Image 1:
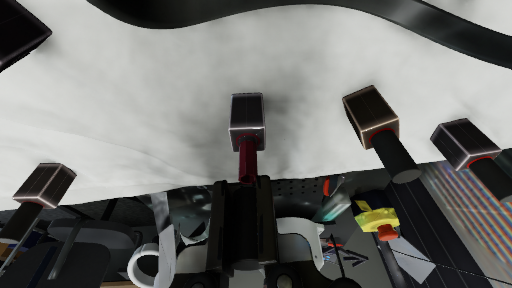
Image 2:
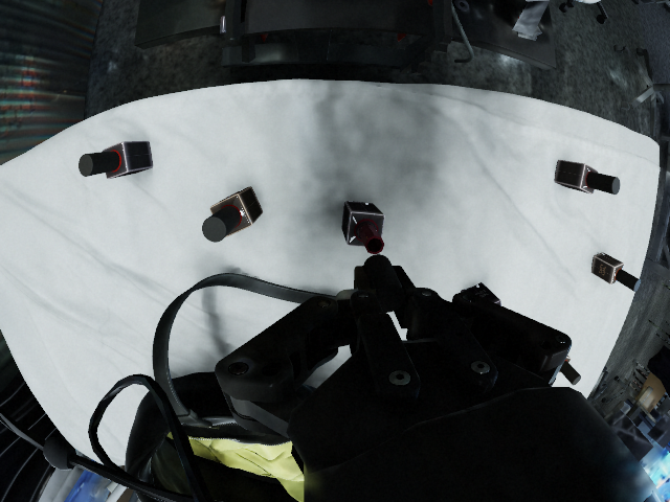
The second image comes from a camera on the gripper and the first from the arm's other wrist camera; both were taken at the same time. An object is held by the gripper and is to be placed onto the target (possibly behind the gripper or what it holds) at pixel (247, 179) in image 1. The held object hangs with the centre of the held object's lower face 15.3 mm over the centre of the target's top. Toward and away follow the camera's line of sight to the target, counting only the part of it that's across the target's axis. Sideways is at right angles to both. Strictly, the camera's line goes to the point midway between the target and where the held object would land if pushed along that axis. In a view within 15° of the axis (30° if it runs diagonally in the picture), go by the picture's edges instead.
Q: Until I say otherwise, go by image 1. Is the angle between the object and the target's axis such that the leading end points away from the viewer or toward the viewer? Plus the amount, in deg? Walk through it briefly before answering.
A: If it were straight, the object would be seen about 63° from end-on
It's seen about 59° from end-on
Its rear end leans 63 - 59 = 4° toward the viewer, so its leading end points away from the viewer
Answer: away, 4°
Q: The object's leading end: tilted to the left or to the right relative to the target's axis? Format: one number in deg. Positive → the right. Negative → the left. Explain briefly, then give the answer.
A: Leading end at (247, 194)
30 mm back along its center line: (248, 253)
If it were straight, that would be at (248, 254)
The difference has a component of 0.0 px to the right
At about 2.2 px/mm, that's 0.0 / 2.2 = 0.0 mm
Its rear end leans asin(0.0 / 30) = 0° that way
Answer: 0
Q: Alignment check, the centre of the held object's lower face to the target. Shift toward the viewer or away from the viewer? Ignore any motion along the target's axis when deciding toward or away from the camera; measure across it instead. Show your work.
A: Image 1: leading end at (247, 194), target at (247, 179)
Image 2: leading end at (377, 267), target at (374, 245)
Let g be the gap along the axis, d the offset away from image 1's camera, and s the offset to the right in image 1
s ≈ -0.3 mm
In image 1 it looks 8.6 mm out along the axis: 0.85 g + 0.52 d = 8.6
In image 2 it looks 11.9 mm out along the axis: 0.37 g - 0.72 d - 0.58 s = 11.9
Solving: g = 15.3 mm, d = -8.4 mm
Answer: away
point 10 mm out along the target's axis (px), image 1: (248, 193)
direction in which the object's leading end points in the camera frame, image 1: [-0.04, -0.70, 0.71]
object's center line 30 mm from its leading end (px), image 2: (387, 293)
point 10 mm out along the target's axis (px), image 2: (377, 250)
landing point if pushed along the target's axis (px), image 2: (372, 257)
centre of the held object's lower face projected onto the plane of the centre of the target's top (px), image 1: (247, 171)
